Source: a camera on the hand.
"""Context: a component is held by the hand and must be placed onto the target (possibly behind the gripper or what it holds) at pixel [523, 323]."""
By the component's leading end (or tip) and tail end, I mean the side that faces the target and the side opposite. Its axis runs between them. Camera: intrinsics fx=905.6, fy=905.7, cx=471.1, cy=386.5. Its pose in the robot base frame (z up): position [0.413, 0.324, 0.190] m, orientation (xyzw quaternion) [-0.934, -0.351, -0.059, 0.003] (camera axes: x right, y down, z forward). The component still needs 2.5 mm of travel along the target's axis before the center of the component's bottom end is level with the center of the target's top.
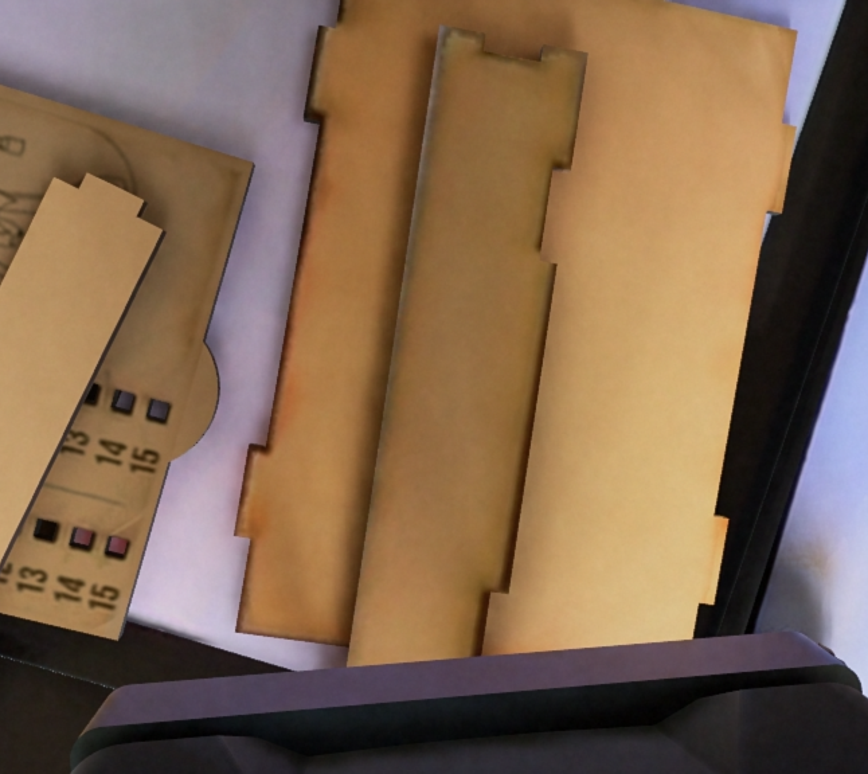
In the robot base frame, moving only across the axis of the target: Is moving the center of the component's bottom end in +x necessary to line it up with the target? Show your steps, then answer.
Move right ≈ 13.1 mm, along [0.75, 0.66, 0.00]
Move down in the image ≈ -18.0 mm, along [0.66, -0.75, 0.00]
x: 13.1 × 0.75 + -18.0 × 0.66 = -2.1 mm
Answer: No
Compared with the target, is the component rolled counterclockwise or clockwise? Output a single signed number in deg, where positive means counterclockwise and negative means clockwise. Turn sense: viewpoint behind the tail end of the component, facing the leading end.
1
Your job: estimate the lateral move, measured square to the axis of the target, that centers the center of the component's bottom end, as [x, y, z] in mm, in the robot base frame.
[-2.0, 22.1, 0.0]
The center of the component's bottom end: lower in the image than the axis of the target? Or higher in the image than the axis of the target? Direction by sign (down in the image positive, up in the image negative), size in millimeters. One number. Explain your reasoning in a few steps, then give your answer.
Leading end at [450, 428], target at [523, 323]
Gap along the axis ≈ 2.5 mm
Pushed straight on, it lands at [449, 427]
Its miss has a component of 102.9 px down in the image
Scale that way ≈ 5.73 px/mm
Offset = 102.9 / 5.73 = 18.0 mm
Answer: 18.0
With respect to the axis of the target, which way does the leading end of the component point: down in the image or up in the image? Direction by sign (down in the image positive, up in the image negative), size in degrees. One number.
1
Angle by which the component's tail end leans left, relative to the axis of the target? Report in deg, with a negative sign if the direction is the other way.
1
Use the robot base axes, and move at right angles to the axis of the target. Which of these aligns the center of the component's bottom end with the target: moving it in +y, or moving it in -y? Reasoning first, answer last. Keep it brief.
Move right ≈ 13.1 mm, along [0.75, 0.66, 0.00]
Move down in the image ≈ -18.0 mm, along [0.66, -0.75, 0.00]
y: 13.1 × 0.66 + -18.0 × -0.75 = 22.1 mm
Answer: +y
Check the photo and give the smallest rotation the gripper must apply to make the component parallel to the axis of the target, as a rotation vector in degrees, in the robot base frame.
[0, 1, 0]
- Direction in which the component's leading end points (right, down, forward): [-0.09, -0.02, 1.00]
